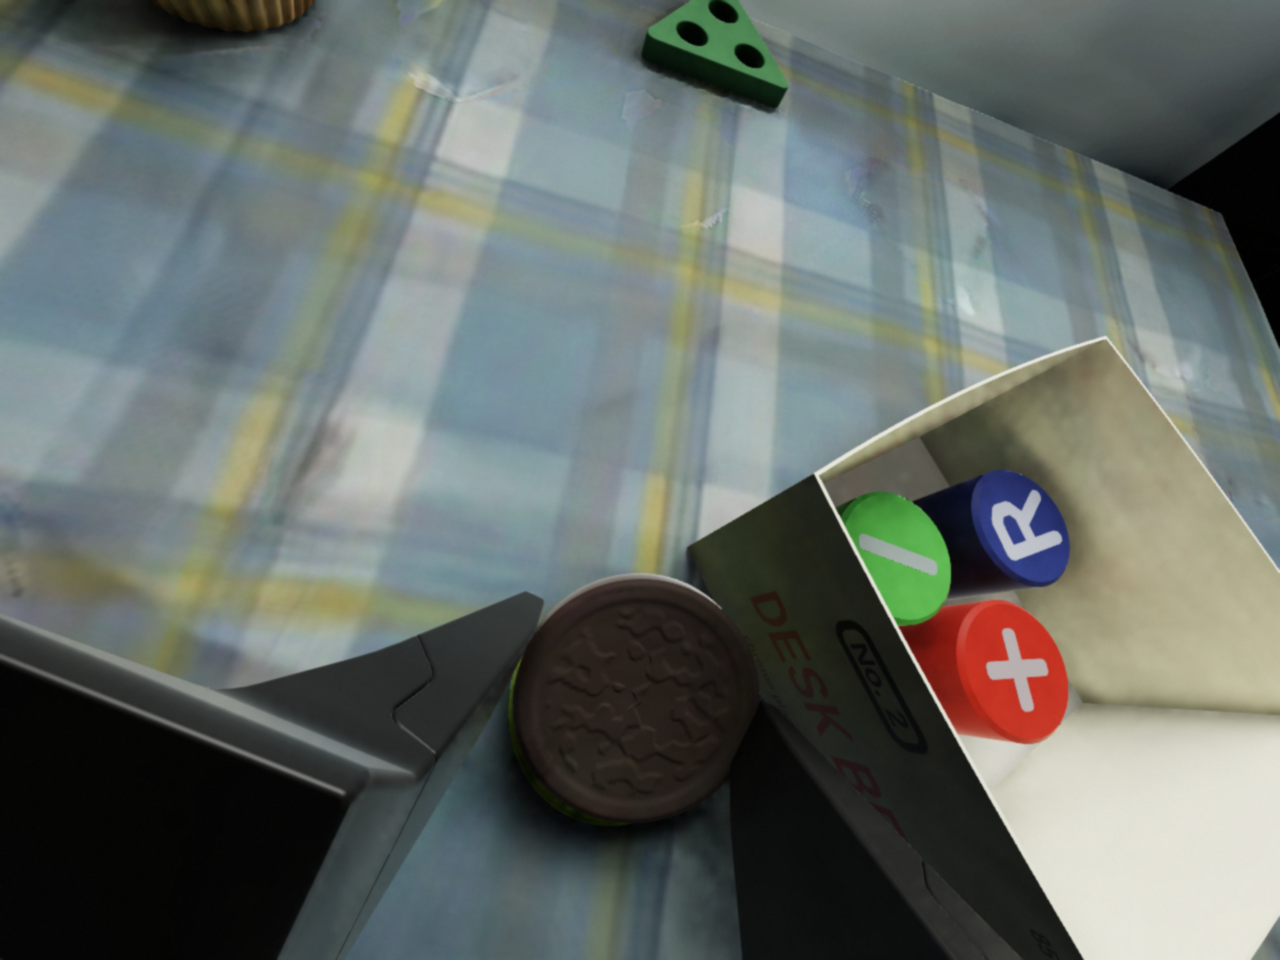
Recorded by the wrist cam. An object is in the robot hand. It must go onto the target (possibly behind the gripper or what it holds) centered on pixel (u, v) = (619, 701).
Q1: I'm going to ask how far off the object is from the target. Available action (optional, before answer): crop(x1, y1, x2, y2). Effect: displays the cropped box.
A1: crop(410, 490, 870, 950)
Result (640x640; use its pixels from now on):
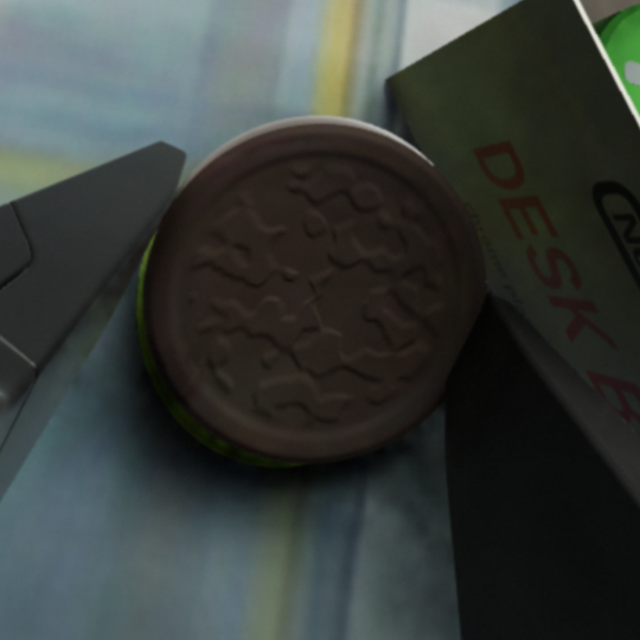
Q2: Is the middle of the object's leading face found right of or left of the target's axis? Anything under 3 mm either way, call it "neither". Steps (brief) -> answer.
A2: Leading end at x=314, y=275, target at x=291, y=293
Gap along the axis ≈ 11.1 mm
Pushed straight on, it lands at x=295, y=272
Its miss has a component of 3.2 px right
Scale that way ≈ 6.46 px/mm
Offset = 3.2 / 6.46 = 0.5 mm
Answer: neither
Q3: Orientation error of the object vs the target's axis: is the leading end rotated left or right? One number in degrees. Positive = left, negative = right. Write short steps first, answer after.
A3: Leading end at x=314, y=275
10 mm back along its center line: x=321, y=310
If it were straight, that would be at x=335, y=278
The difference has a component of 12.1 px left
At about 7.71 px/mm, that's 12.1 / 7.71 = 1.6 mm
Its tail end leans asin(1.6 / 10) = 9° that way, so its leading end points right
Answer: -9
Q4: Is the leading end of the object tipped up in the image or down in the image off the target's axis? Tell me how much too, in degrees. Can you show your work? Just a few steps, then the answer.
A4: Leading end at x=314, y=275
10 mm back along its center line: x=321, y=310
If it were straight, that would be at x=335, y=278
The difference has a component of 32.2 px down in the image
At about 8.7 px/mm, that's 32.2 / 8.7 = 3.7 mm
Its tail end leans asin(3.7 / 10) = 22° that way, so its leading end points up in the image
Answer: up, 22°
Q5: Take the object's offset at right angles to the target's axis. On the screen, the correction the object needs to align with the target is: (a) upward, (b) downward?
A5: (b) downward
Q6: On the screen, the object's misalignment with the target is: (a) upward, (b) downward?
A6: (a) upward
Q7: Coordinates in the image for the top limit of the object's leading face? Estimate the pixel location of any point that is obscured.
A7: x=320, y=113
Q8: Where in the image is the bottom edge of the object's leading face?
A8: x=308, y=434
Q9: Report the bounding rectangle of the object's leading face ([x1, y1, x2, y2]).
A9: [148, 113, 472, 434]
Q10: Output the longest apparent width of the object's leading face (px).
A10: 329 px
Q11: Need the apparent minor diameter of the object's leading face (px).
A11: 314 px
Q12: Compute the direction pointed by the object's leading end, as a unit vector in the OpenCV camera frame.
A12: [-0.10, -0.04, 0.99]
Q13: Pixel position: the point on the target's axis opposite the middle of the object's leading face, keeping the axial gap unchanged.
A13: x=310, y=298
